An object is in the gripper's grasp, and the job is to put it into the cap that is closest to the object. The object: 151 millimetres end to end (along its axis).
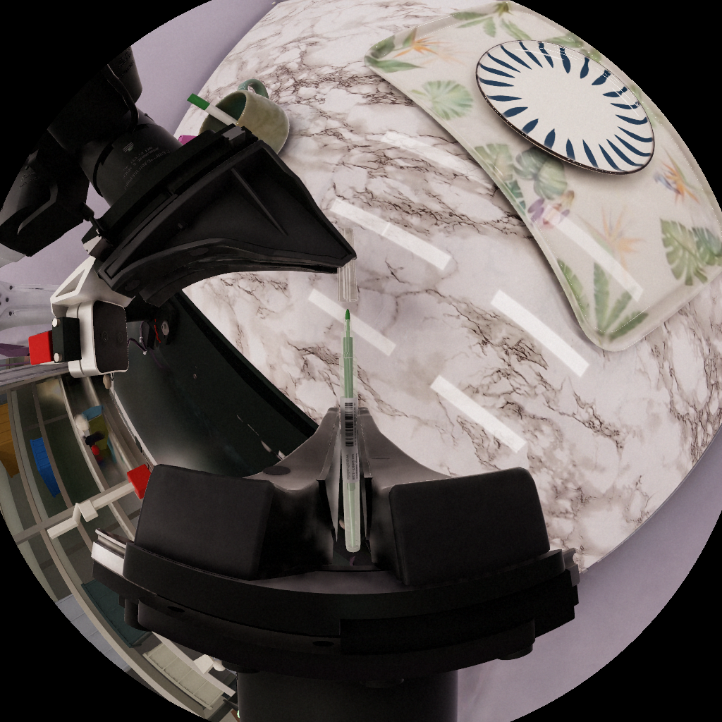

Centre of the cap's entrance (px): (347, 300)
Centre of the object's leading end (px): (347, 308)
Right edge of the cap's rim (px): (355, 300)
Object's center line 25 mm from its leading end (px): (348, 354)
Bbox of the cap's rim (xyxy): [339, 299, 355, 301]
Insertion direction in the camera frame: [-0.04, -1.00, -0.06]
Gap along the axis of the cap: 3.6 mm
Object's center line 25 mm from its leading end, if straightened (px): (349, 354)
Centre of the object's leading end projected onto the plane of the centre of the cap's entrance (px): (347, 302)
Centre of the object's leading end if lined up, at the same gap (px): (347, 307)
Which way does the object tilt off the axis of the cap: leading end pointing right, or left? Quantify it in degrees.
Right, 1°
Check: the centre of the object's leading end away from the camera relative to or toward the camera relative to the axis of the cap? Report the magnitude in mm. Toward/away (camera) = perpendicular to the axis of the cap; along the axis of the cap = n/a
Hard to tell from this view: probably between 2.0 mm away and 16.0 mm away. A closer look or another angle would help.
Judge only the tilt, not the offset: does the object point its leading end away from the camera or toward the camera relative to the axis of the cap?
Away
